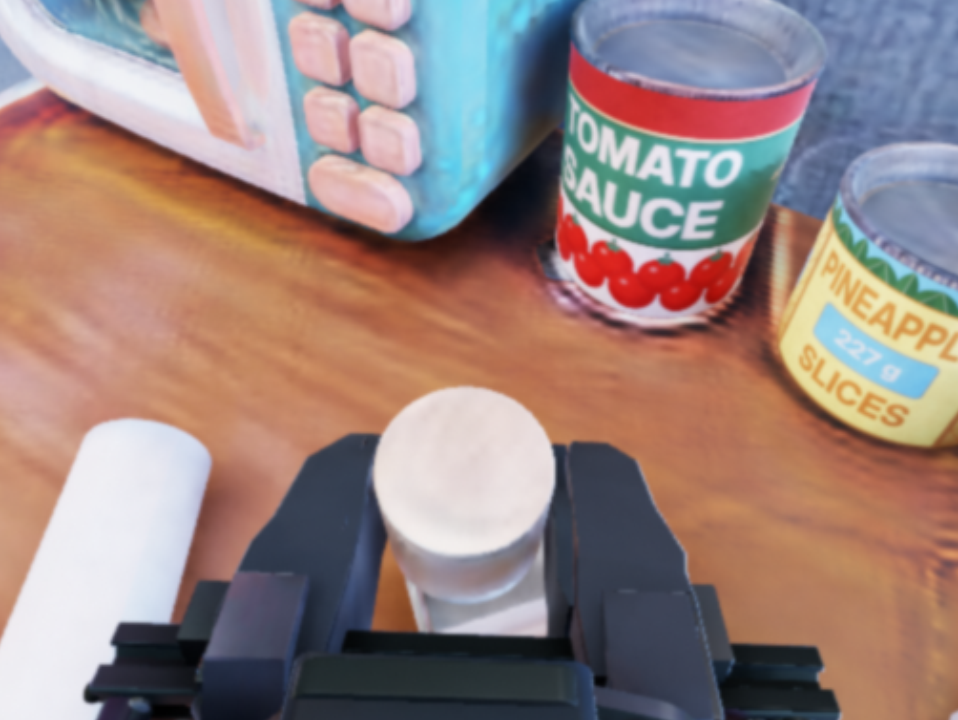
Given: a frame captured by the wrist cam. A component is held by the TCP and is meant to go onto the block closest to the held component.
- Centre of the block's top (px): (487, 541)
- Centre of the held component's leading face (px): (465, 526)
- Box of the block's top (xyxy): [395, 462, 586, 635]
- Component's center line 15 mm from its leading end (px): (465, 497)
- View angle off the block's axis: 27°
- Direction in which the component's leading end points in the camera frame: [-0.02, 0.56, 0.83]
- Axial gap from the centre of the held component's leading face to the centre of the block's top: 7 mm
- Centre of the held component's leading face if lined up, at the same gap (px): (488, 523)
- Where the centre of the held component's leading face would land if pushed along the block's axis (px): (465, 543)
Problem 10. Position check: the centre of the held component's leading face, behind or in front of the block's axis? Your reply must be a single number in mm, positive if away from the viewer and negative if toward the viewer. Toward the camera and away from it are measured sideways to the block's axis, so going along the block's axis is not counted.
-1
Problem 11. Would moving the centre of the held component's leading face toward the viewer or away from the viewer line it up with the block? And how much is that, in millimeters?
1 mm away
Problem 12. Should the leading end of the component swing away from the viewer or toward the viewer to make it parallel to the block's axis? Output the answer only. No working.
Toward
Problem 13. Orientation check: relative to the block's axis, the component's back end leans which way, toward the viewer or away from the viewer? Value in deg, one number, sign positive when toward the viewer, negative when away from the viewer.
9
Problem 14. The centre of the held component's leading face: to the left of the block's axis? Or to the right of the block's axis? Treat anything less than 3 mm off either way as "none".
Left
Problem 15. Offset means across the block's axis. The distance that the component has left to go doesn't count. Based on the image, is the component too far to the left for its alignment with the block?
Yes
